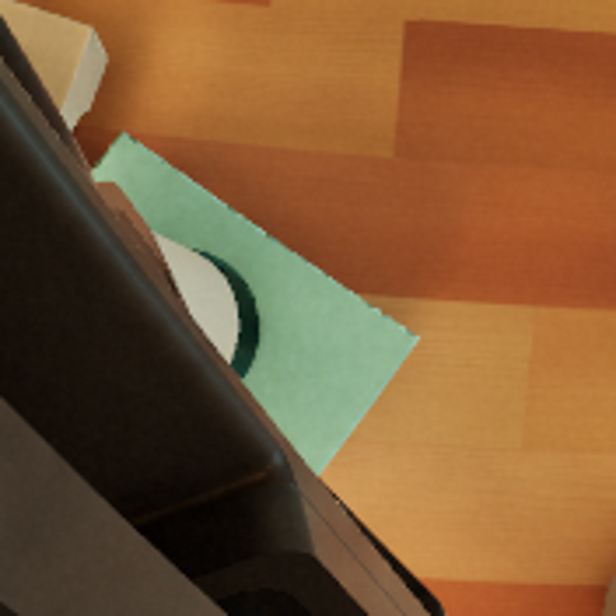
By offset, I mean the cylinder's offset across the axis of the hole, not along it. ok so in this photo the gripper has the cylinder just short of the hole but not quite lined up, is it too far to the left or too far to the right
too far to the left
